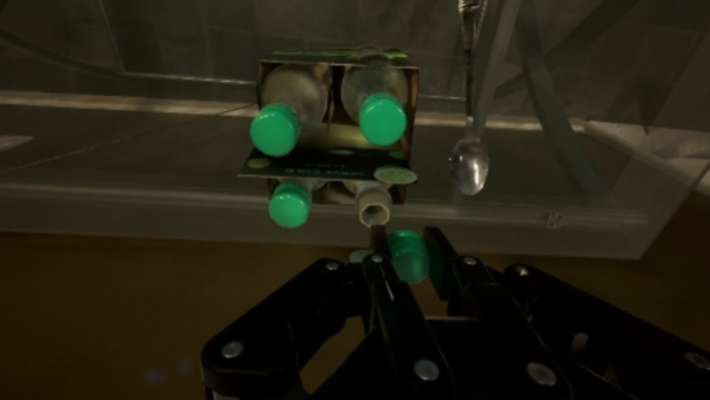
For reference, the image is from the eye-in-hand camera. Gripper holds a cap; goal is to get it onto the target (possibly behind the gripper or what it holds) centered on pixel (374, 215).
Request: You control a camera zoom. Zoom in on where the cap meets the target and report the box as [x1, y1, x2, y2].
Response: [320, 160, 460, 300]
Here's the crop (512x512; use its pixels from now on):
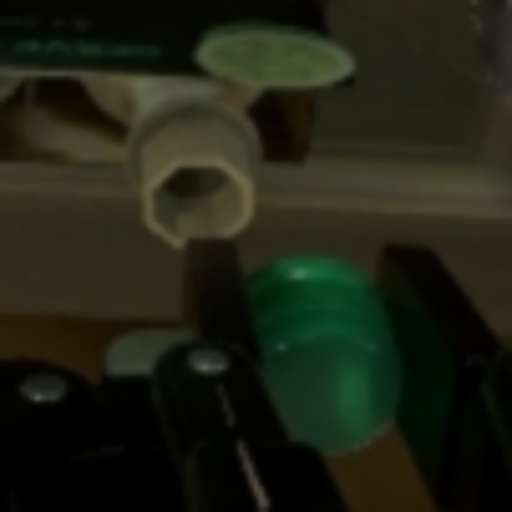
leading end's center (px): [300, 318]
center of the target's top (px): [197, 204]
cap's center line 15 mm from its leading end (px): [315, 391]
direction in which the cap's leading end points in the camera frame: [-0.01, -0.55, 0.83]
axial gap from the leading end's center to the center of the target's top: 0.0323 m
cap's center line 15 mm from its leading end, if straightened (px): [316, 389]
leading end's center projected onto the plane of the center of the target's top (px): [273, 197]
